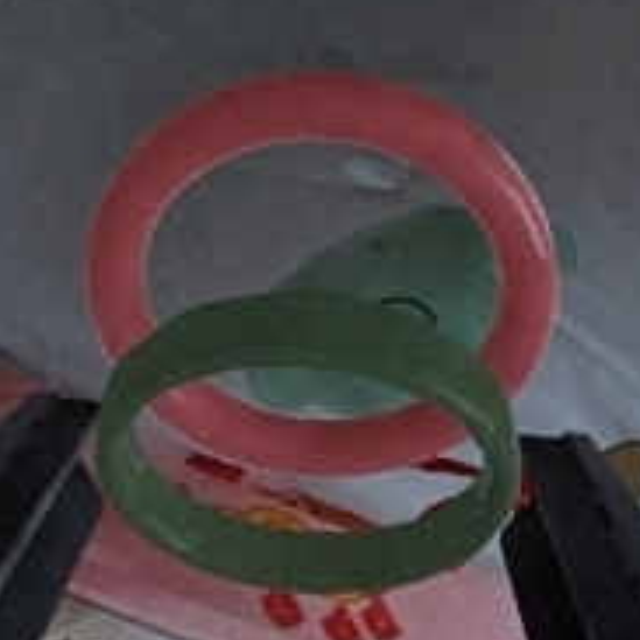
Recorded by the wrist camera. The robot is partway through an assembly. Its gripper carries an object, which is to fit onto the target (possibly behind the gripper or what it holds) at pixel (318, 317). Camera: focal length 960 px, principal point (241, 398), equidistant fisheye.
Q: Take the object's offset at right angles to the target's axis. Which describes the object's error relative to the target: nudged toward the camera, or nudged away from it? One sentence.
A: It's nudged away from the camera.
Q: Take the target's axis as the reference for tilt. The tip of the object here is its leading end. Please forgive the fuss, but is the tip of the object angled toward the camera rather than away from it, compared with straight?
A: Yes
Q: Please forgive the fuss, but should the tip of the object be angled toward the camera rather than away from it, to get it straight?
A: No
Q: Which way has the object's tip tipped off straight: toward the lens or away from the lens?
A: Toward the lens, by 10°.
